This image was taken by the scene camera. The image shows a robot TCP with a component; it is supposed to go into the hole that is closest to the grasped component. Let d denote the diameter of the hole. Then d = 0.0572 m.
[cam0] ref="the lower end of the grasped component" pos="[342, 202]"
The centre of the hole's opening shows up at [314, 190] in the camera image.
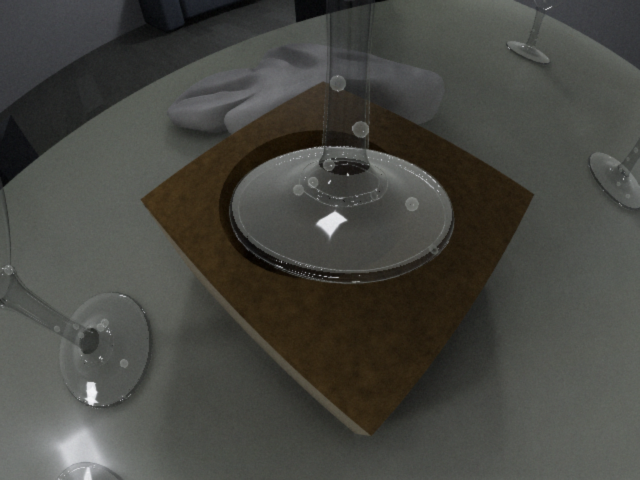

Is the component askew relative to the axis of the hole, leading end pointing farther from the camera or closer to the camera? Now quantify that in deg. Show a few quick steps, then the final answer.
If it were straight, the component would be seen about 40° from end-on
It's seen about 56° from end-on
Its tail end leans 56 - 40 = 16° farther from the camera, so its leading end points closer to the camera
Final answer: 16° closer
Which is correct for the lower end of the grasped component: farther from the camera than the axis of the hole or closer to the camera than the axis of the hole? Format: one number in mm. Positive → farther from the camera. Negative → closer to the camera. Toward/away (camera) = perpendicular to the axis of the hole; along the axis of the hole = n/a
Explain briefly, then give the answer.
Leading end at [342, 202], hole at [314, 190]
Gap along the axis ≈ 8.0 mm
Pushed straight in, it lands at [341, 221]
Its miss has a component of 31.7 px closer to the camera
Scale that way ≈ 2.75 px/mm
Offset = 31.7 / 2.75 = 11.5 mm
Final answer: -11.5
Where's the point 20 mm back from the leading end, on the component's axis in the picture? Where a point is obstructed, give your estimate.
[346, 126]
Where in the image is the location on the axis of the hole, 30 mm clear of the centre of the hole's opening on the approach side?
[308, 102]
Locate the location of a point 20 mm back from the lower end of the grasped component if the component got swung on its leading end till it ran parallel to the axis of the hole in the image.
[343, 139]
